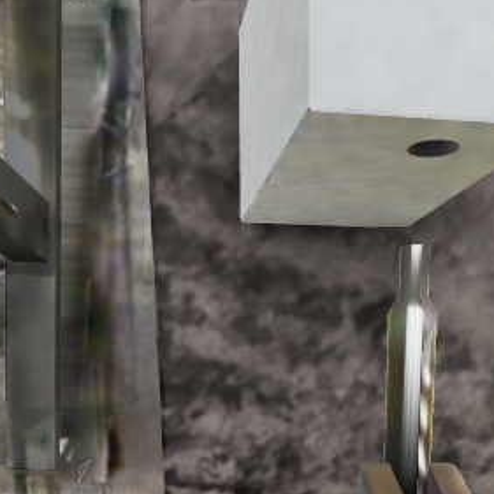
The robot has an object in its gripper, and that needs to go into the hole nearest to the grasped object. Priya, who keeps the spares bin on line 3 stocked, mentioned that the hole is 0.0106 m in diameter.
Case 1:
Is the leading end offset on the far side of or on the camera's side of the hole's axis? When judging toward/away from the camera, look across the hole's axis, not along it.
camera's side
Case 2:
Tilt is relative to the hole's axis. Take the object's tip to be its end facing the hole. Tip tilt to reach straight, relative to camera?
4° away from the camera.
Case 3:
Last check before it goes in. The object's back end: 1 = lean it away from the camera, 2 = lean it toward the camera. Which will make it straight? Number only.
2
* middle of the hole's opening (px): x=433, y=148
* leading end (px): x=415, y=246
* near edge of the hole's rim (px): x=433, y=139
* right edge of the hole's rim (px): x=460, y=146
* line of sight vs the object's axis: 83°
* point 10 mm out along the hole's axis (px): x=431, y=200
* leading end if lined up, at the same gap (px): x=430, y=248
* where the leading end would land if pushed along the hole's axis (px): x=417, y=145
